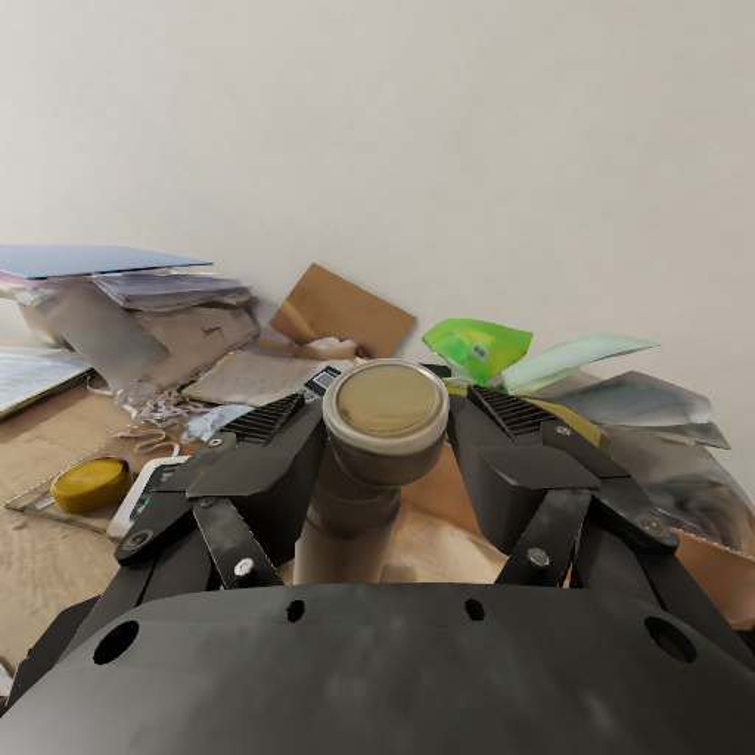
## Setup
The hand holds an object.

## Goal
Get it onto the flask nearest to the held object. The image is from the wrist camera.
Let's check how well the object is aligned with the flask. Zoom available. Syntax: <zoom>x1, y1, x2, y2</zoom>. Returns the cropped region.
<zoom>220, 320, 500, 600</zoom>
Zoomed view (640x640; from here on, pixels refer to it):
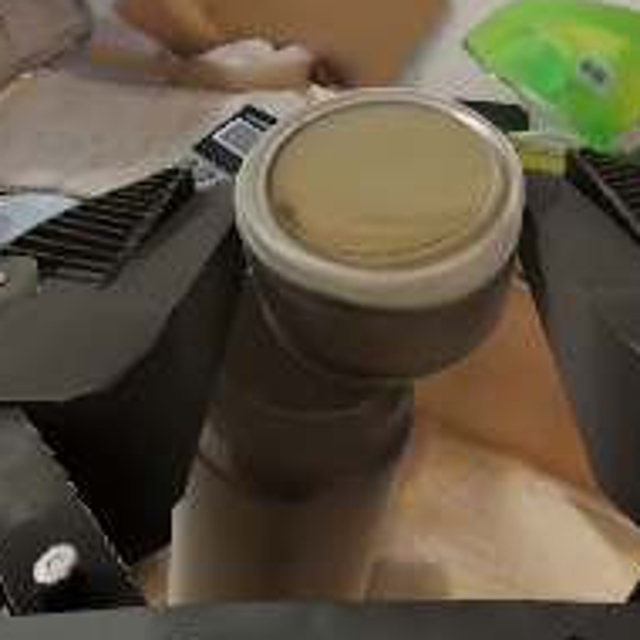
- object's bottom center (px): (384, 270)
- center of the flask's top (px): (309, 330)
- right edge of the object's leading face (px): (510, 279)
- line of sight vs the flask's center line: 45 degrees
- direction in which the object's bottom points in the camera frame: [0.07, 0.79, 0.62]
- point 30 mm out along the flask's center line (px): (324, 232)
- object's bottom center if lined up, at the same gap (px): (316, 284)
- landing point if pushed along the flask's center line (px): (374, 314)

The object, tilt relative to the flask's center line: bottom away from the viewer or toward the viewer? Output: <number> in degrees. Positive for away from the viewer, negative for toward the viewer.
+14

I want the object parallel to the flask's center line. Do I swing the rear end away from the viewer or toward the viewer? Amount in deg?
14 degrees away

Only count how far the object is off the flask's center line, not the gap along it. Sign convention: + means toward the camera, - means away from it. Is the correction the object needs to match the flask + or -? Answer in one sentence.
The correction is +.

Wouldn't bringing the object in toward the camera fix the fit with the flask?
Yes

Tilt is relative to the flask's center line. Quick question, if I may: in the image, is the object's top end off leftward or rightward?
It is off 11° leftward.
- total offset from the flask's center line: 18.6 mm
